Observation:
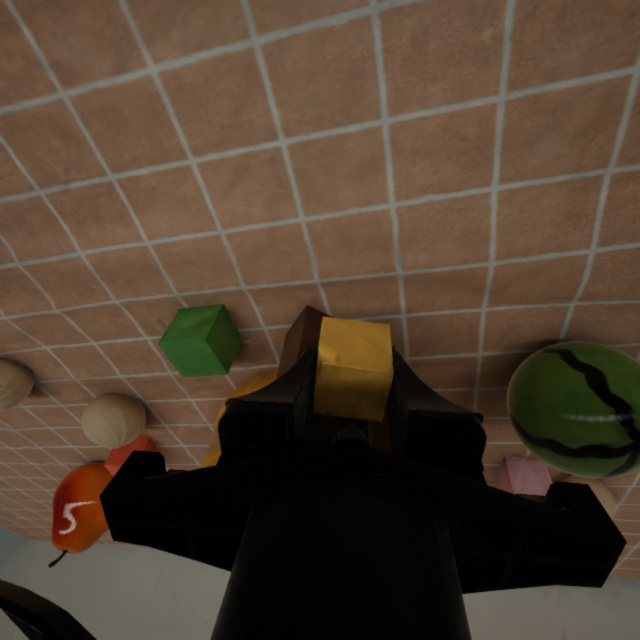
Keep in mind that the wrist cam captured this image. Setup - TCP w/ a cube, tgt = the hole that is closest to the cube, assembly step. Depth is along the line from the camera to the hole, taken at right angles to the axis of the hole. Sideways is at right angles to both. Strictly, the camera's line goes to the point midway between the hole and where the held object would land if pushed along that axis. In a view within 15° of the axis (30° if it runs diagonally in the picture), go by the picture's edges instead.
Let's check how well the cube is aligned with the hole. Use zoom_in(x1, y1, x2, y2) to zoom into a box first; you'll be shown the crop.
zoom_in(270, 310, 440, 480)
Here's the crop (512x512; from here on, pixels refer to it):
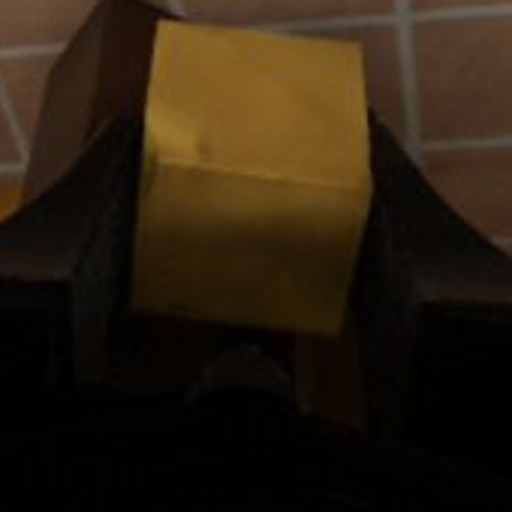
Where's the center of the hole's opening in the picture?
[209, 270]
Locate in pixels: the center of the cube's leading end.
[236, 245]
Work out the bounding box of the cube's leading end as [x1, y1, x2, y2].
[129, 164, 337, 339]
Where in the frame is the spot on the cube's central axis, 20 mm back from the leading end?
[250, 164]
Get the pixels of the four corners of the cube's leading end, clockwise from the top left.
[148, 164], [330, 185], [337, 339], [129, 315]
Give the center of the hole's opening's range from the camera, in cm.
20.6 cm
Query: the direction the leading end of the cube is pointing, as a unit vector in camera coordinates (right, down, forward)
[-0.07, 0.79, 0.61]
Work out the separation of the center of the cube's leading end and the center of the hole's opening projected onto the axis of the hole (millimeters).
9
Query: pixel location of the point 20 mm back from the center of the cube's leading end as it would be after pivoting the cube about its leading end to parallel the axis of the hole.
[301, 186]
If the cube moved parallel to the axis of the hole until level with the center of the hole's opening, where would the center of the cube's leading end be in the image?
[208, 271]
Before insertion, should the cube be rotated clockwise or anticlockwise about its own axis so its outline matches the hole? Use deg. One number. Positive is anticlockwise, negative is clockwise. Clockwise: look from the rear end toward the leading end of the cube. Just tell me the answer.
1
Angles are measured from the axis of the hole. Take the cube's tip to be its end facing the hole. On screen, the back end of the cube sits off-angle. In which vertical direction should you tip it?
Down
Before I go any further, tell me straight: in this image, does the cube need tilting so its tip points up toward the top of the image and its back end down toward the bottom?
Yes
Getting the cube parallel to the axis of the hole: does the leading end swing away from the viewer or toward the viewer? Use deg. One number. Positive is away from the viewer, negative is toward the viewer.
-10
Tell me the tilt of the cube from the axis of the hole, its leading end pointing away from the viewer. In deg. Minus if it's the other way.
10
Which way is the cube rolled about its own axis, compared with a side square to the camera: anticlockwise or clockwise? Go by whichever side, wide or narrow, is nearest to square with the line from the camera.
anticlockwise
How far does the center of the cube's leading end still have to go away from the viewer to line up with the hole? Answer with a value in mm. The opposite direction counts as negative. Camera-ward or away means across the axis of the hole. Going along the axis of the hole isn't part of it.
0
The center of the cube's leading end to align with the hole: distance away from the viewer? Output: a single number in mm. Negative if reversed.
0
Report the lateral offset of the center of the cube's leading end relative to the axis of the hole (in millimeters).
0
